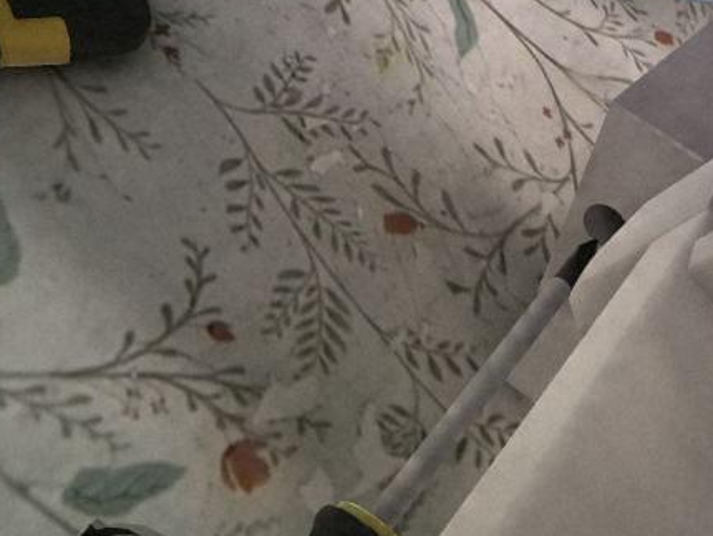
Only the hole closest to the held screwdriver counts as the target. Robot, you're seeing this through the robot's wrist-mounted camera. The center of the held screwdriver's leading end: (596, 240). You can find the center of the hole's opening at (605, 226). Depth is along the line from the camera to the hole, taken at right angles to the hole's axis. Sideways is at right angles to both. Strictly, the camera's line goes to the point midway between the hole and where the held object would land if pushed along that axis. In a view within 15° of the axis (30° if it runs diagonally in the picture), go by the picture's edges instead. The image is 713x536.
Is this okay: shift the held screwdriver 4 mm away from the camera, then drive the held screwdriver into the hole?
No. That move goes the wrong way. Tilt the held screwdriver's back end 7° up in the image and 8° towards the camera, pivoting on its leading end. Move the held screwdriver 4 mm towards the camera. Then slide it straight in.
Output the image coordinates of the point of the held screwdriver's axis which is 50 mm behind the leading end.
(463, 412)
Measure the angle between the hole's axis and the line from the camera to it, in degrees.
45°
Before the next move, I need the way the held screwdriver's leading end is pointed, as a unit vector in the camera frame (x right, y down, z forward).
[0.56, -0.71, 0.42]
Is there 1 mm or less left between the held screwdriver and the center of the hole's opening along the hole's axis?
Yes
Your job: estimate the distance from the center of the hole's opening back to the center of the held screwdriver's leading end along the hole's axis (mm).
1 mm
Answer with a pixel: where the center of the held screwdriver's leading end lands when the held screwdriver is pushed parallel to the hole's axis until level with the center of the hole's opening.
(598, 238)
